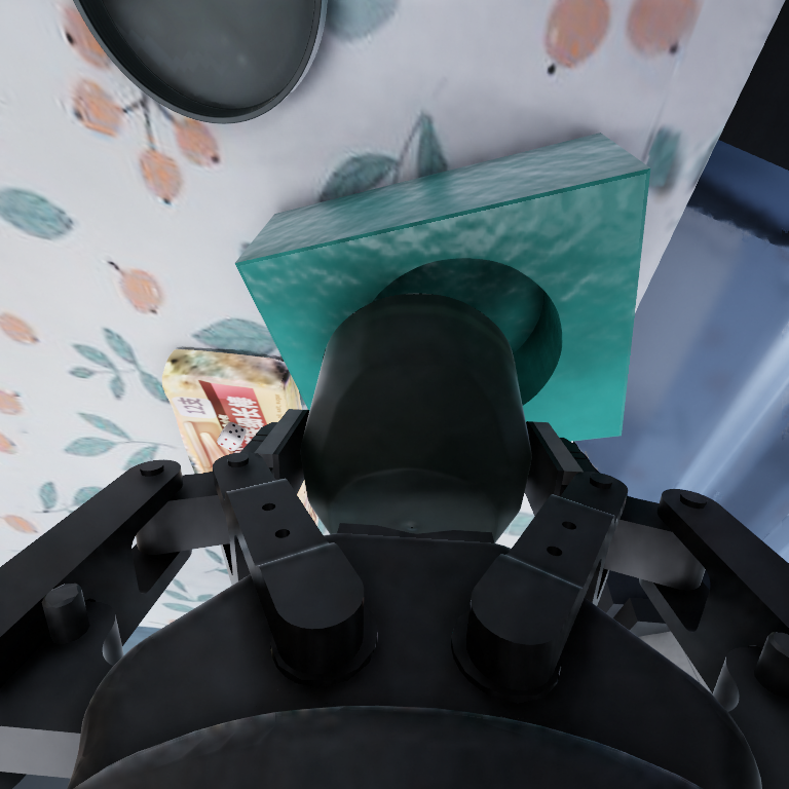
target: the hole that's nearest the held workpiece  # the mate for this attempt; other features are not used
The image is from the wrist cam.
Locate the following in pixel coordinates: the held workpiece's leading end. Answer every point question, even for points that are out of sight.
(417, 382)
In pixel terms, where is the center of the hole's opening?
(457, 354)
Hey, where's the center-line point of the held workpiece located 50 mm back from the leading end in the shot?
(414, 478)
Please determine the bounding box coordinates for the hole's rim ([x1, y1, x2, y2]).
[357, 258, 562, 425]
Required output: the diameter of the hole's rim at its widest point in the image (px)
205 px
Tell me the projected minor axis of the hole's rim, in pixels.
166 px
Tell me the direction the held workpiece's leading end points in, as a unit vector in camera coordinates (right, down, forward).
[0.06, -0.61, 0.79]
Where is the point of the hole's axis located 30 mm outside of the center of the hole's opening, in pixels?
(460, 403)
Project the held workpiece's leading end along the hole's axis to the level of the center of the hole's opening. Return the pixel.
(418, 366)
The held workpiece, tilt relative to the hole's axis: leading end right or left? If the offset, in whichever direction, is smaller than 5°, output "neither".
neither
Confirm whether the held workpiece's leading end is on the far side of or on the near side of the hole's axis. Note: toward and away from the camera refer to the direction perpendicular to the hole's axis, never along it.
far side
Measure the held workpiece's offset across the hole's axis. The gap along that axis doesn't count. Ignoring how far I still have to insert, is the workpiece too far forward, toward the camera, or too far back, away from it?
It's too far back.
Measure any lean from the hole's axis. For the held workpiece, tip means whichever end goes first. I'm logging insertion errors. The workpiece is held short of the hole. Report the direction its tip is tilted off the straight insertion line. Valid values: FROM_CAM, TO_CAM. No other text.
FROM_CAM
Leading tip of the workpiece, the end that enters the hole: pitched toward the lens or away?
Away
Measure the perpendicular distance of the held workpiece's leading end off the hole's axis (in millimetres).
17.2 mm
